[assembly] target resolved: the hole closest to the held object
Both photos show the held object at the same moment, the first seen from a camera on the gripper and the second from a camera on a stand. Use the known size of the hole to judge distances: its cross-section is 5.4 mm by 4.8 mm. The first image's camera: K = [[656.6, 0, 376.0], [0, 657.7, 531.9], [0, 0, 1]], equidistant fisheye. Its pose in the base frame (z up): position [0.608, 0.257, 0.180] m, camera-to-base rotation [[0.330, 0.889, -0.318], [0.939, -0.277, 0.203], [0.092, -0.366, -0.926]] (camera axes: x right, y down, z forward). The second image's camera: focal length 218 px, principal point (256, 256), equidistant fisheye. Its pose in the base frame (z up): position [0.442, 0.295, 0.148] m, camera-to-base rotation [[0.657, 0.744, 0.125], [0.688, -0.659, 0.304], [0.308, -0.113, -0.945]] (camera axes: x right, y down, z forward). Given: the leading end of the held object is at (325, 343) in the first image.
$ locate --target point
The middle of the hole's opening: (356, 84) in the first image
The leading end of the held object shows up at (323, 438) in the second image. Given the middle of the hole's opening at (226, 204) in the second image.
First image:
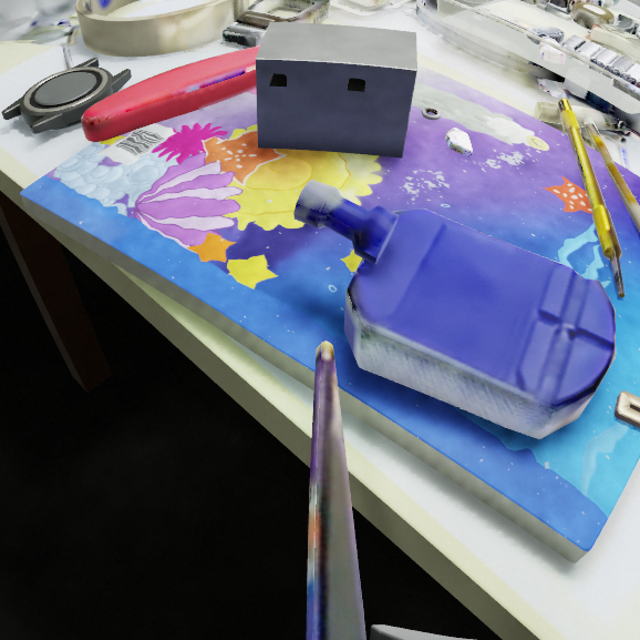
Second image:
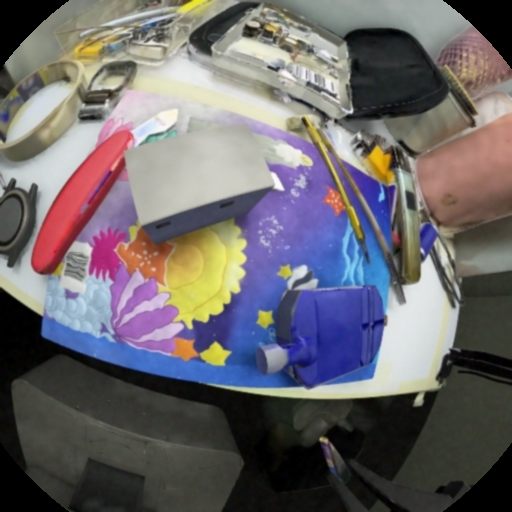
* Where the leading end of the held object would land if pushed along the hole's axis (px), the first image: (356, 66)
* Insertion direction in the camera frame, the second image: [-0.36, -0.93, -0.01]
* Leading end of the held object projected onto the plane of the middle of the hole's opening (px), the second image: (229, 198)
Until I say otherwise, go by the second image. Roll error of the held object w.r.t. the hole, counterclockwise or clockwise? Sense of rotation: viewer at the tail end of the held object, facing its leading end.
Clockwise
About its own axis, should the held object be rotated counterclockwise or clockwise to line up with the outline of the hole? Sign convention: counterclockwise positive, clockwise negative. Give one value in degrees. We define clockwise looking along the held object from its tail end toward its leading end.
19
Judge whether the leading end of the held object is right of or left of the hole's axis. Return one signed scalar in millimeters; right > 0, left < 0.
2
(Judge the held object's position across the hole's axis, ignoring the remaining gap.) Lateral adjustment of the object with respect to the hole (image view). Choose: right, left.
Left
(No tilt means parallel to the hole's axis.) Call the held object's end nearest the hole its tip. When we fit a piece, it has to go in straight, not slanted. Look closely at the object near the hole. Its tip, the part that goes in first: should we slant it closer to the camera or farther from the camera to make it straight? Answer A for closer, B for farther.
B
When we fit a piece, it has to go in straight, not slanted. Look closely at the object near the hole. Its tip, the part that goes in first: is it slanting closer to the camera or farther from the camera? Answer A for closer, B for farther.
A
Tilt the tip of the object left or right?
Right
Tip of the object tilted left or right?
Left
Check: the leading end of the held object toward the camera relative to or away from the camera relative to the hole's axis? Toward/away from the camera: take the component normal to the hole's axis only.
Toward
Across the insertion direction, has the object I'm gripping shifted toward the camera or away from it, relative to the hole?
It has shifted toward the camera.
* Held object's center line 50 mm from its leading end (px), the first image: (339, 609)
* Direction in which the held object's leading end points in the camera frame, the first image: [-0.06, -0.99, 0.13]
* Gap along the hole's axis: 111 mm
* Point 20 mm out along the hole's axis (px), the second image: (246, 255)
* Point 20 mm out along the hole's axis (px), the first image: (352, 117)
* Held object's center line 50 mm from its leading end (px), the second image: (336, 462)
